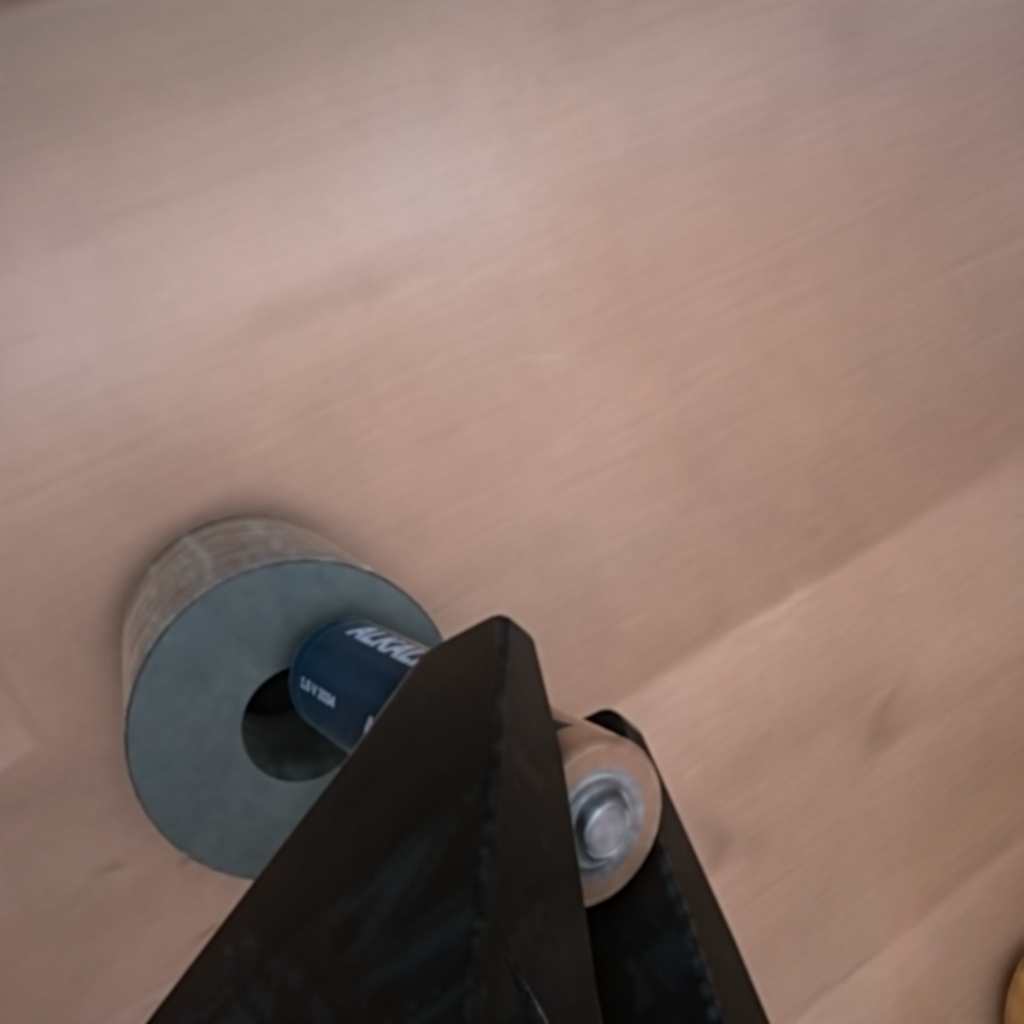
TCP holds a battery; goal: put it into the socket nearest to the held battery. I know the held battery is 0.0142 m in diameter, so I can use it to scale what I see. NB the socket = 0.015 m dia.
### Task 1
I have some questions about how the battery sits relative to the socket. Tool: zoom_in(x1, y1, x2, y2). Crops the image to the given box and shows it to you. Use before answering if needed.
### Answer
zoom_in(140, 480, 550, 890)
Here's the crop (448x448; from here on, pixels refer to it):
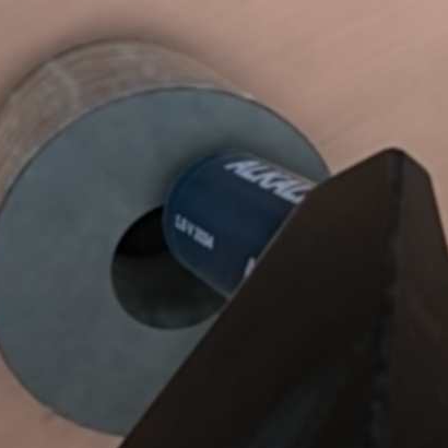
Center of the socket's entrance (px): (178, 266)
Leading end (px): (221, 211)
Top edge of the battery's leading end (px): (220, 149)
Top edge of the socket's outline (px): (176, 202)
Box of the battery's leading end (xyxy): [161, 148, 277, 273]
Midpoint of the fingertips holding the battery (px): (422, 234)
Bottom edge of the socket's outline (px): (179, 329)
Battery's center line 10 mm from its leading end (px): (262, 235)
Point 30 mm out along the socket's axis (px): (238, 371)
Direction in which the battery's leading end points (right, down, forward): [-0.57, -0.11, 0.82]
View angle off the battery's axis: 29°
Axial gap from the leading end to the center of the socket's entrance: 4 mm
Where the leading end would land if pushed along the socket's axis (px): (214, 203)
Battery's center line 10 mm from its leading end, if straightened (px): (242, 236)
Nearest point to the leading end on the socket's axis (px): (183, 276)

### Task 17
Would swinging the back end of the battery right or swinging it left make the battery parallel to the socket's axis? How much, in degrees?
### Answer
Left, 12°

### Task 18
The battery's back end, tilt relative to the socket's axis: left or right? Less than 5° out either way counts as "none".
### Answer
Right

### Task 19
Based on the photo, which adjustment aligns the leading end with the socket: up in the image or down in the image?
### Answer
Down

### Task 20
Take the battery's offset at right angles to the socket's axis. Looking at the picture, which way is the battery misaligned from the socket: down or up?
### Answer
Up
